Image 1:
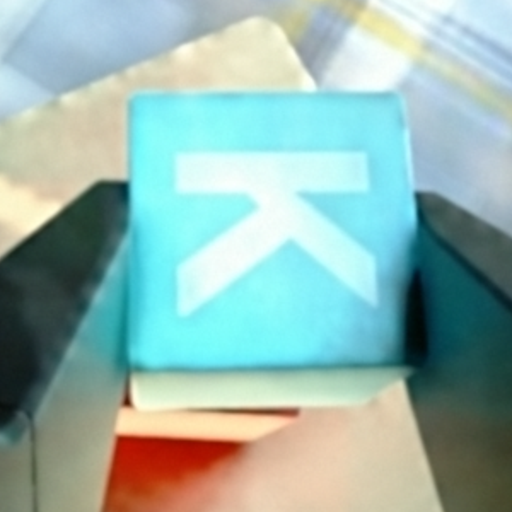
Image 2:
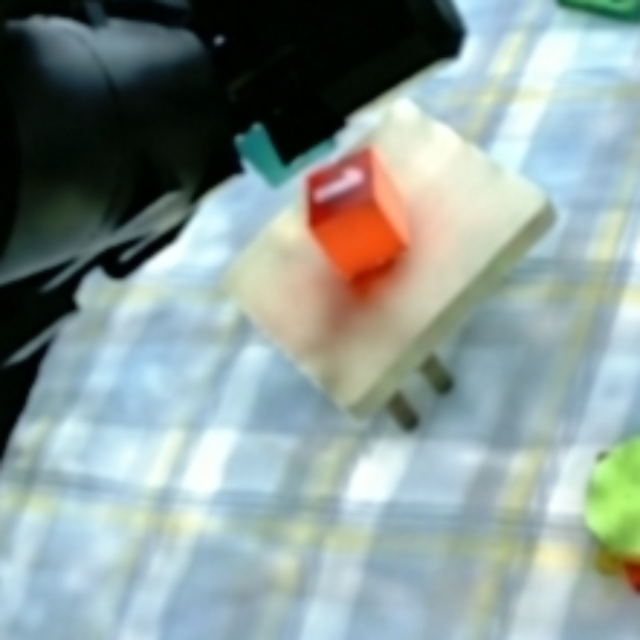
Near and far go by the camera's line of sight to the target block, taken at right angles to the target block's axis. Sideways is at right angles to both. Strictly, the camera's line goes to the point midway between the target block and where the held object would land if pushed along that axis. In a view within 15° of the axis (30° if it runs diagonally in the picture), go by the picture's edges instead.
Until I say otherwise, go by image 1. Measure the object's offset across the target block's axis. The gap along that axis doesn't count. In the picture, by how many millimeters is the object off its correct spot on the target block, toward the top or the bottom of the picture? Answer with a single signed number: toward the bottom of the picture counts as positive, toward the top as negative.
+3.3 mm
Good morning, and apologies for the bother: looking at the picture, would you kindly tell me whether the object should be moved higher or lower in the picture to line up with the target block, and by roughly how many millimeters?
Higher, by 3.3 mm
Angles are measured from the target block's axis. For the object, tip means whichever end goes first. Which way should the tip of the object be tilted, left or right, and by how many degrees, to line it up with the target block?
Left, 9 degrees
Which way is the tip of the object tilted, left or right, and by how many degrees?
Right, 9 degrees
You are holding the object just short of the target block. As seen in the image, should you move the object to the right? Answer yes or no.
Yes
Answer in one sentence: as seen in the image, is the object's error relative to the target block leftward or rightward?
Its error is leftward.
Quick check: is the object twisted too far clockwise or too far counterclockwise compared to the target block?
counterclockwise
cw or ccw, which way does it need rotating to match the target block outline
cw
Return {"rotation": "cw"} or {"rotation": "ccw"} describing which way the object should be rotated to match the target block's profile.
{"rotation": "cw"}
